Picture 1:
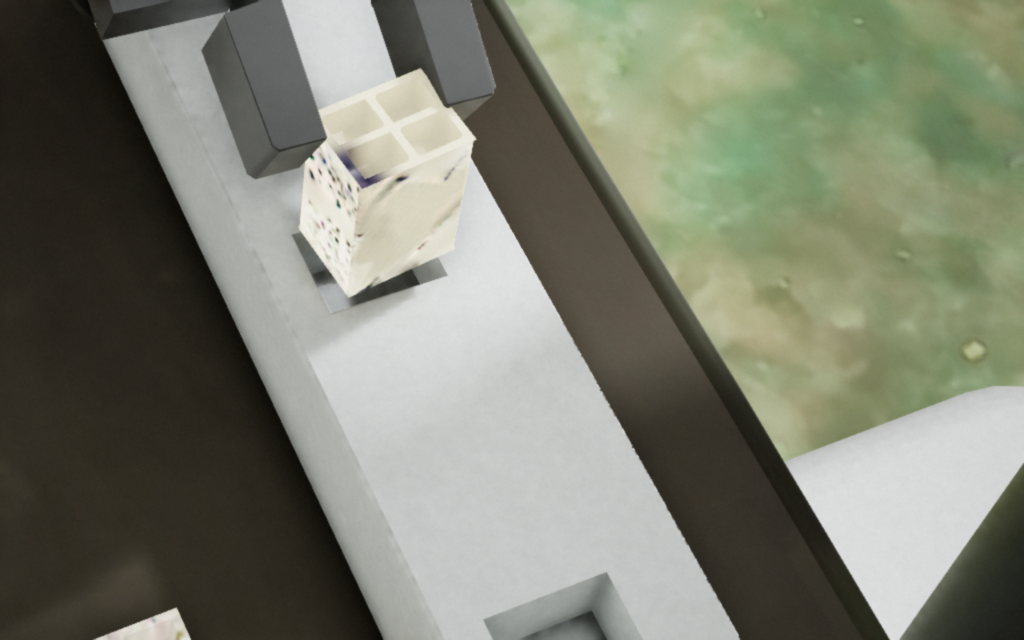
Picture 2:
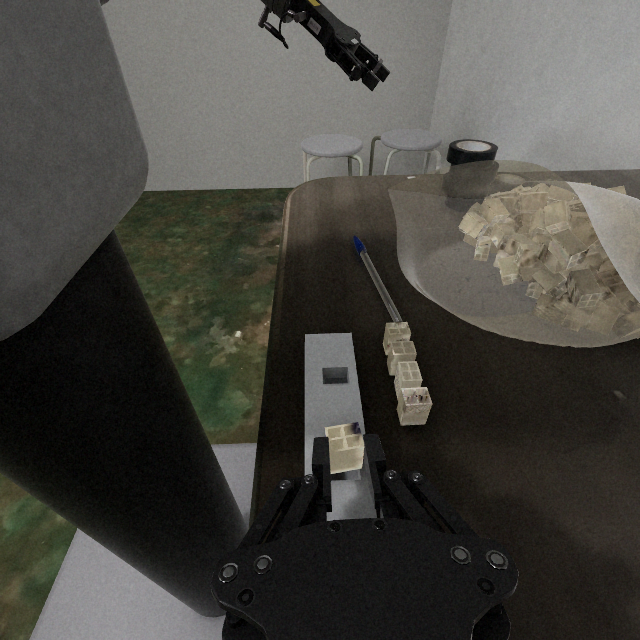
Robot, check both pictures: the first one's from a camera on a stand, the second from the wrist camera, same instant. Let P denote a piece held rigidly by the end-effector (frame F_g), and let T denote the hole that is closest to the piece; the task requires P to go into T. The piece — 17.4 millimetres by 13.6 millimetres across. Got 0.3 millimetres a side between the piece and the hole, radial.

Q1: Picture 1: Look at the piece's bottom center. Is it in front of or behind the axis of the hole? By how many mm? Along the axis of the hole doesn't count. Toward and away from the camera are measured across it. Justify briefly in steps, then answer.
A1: Picture 1: bottom at (376, 237), hole at (369, 255)
Picture 2: bottom at (343, 458), hole at (343, 467)
Let g be the gap along the axis, d the offset away from picture 1's camera, and s the offset to the right in picture 1
s ≈ 0.7 mm
In picture 1 it looks 2.5 mm out along the axis: 0.58 g + 0.82 d = 2.5
In picture 2 it looks 4.1 mm out along the axis: 0.42 g - 0.85 d + 0.33 s = 4.1
Solving: g = 6.3 mm, d = -1.4 mm
=> in front, 1.4 mm
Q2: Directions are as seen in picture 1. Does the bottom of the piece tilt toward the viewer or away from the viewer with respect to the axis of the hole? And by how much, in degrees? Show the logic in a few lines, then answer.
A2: If it were straight, the piece would be seen about 36° from end-on
It's seen about 37° from end-on
Its rear end leans 37 - 36 = 1° away from the viewer, so its bottom points toward the viewer
=> toward, 1 degree
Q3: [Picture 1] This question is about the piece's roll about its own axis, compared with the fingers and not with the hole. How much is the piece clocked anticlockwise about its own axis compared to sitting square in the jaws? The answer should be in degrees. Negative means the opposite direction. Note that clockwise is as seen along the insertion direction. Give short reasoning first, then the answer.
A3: Across its bottom, its midline runs from (322, 261) to (429, 214)
Square in the fingers, that would run from (318, 254) to (434, 221)
So it's rolled about 9° anticlockwise
=> 9
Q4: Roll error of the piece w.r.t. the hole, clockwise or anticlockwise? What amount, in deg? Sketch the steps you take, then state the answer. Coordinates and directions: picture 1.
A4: Across its bottom, its midline runs from (322, 261) to (429, 214)
Matched to the hole, that would run from (318, 255) to (433, 220)
So it's rolled about 8° anticlockwise
=> anticlockwise, 8 degrees
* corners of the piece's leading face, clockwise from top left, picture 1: (297, 226), (403, 180), (455, 248), (348, 297)
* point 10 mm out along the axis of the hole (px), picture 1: (375, 213)
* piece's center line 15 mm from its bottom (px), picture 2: (344, 445)
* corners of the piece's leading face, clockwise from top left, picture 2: (325, 449), (356, 444), (362, 468), (330, 474)
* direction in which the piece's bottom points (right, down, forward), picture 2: [0.03, 0.73, 0.69]
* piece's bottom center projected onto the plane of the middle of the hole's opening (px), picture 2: (343, 464)
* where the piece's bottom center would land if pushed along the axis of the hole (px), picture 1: (373, 263)
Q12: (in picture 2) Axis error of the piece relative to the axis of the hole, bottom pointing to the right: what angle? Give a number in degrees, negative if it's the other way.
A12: 1
